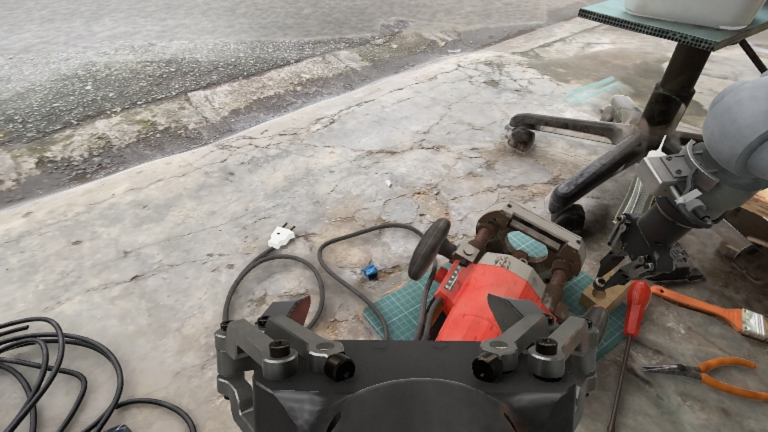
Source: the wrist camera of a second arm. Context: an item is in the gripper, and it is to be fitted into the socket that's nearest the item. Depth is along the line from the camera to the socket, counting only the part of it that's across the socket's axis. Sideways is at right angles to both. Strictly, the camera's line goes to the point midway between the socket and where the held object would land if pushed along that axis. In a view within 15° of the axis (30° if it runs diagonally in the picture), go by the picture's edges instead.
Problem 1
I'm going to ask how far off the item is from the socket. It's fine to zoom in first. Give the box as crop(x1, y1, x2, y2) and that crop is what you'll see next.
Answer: crop(540, 250, 640, 350)
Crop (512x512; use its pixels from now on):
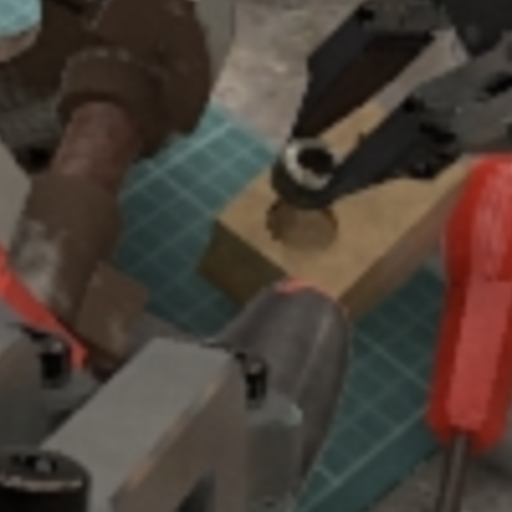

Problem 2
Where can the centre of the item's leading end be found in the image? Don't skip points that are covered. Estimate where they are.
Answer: (302, 183)

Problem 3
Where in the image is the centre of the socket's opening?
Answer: (302, 222)

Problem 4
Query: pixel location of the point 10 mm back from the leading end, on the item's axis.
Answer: (313, 166)

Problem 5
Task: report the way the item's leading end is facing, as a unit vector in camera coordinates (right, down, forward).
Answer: [0.10, 0.62, 0.78]

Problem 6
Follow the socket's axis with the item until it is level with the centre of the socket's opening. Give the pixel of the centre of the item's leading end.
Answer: (293, 226)

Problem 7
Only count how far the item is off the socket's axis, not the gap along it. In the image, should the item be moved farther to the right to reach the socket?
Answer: Yes

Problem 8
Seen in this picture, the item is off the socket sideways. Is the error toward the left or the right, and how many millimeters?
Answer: Toward the left, 2.2 mm

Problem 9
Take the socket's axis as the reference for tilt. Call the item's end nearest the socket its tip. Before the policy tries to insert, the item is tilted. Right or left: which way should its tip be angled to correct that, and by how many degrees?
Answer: Right, 10 degrees

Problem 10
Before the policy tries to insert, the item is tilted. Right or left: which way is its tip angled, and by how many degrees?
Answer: Left, 10 degrees

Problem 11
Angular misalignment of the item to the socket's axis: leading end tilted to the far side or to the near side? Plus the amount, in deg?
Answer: Unclear from this view: somewhere between 19° to the near side and 13° to the far side. I'd look again from closer, or from another side.
